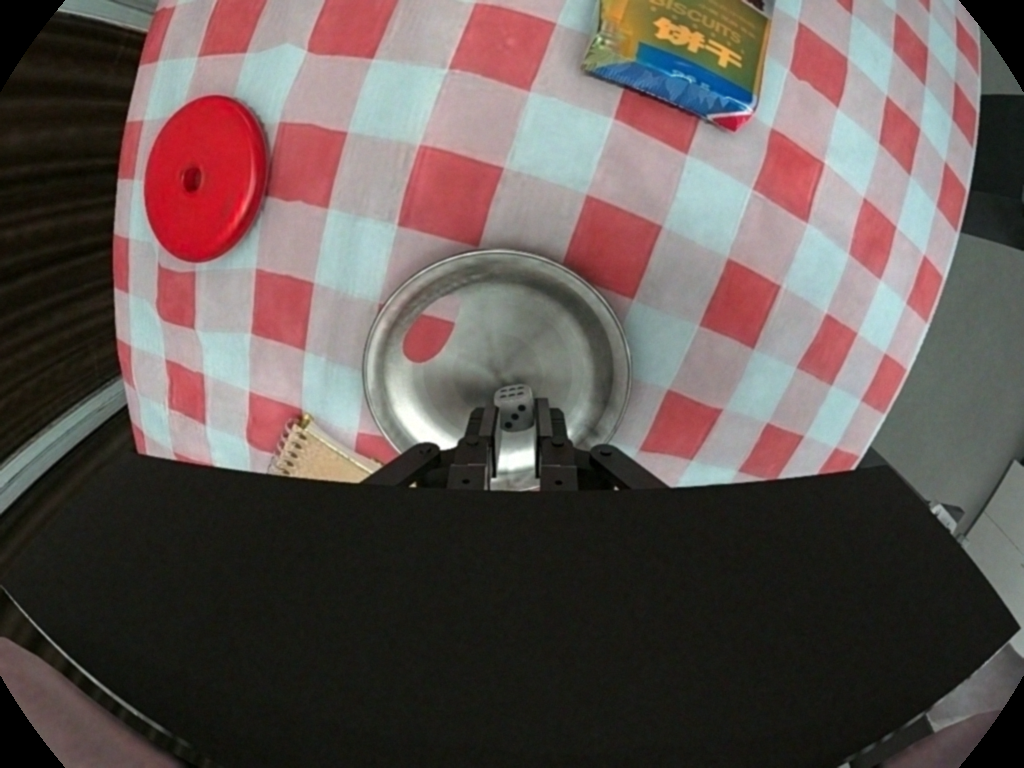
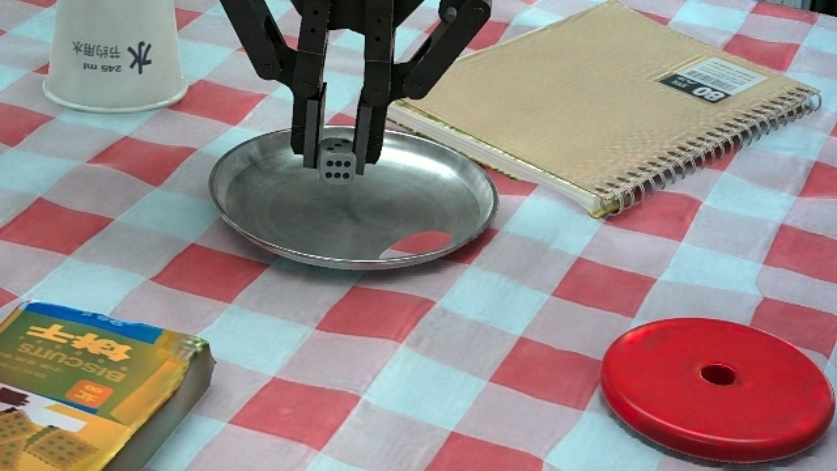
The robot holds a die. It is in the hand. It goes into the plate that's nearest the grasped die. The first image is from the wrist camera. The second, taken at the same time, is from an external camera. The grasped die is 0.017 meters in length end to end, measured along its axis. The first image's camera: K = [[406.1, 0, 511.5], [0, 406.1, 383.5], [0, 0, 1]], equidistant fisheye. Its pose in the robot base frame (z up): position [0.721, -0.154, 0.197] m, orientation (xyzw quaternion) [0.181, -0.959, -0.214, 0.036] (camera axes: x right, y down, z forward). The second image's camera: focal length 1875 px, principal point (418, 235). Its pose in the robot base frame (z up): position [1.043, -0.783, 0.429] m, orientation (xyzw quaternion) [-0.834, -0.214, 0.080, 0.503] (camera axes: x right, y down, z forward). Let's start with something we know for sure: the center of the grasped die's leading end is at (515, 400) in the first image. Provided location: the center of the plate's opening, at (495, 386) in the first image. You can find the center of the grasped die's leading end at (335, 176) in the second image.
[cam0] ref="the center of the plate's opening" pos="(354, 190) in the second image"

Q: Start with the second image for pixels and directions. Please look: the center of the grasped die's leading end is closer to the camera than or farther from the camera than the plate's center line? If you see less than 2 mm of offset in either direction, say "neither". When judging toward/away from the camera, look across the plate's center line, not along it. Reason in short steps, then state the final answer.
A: The second image: leading end at (335, 176), plate at (354, 190)
The first image: leading end at (515, 400), plate at (495, 386)
Let g be the gap along the axis, d the offset away from the second image's camera, and s the offset to the right in the second image
s ≈ -9.5 mm
In the second image it looks 5.9 mm out along the axis: 0.89 g + 0.46 d = 5.9
In the first image it looks 5.9 mm out along the axis: 0.43 g + 0.89 d + 0.17 s = 5.9
Solving: g = 3.0 mm, d = 7.0 mm
Answer: farther

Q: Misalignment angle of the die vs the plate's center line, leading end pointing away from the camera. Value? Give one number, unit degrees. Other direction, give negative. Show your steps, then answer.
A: Leading end at (335, 176)
10 mm back along its center line: (336, 158)
If it were straight, that would be at (336, 158)
The difference has a component of 0.1 px closer to the camera
At about 0.94 px/mm, that's 0.1 / 0.94 = 0.1 mm
Its tail end leans asin(0.1 / 10) = 1° that way, so its leading end points farther from the camera
Answer: 1

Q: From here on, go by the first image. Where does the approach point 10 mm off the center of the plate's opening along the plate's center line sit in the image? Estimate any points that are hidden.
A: (494, 395)

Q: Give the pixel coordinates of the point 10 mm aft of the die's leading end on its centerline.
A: (515, 409)

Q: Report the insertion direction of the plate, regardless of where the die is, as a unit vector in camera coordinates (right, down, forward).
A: [0.01, -0.42, 0.91]

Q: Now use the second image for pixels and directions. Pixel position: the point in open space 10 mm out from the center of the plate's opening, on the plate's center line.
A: (355, 172)

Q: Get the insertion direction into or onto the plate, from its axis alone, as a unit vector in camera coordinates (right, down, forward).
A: [-0.08, 0.87, 0.48]

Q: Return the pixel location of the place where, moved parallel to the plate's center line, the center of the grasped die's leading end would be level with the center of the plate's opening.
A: (334, 182)

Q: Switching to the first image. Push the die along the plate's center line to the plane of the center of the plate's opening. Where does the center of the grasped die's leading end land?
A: (515, 397)

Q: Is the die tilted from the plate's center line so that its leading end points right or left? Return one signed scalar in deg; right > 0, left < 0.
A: 1
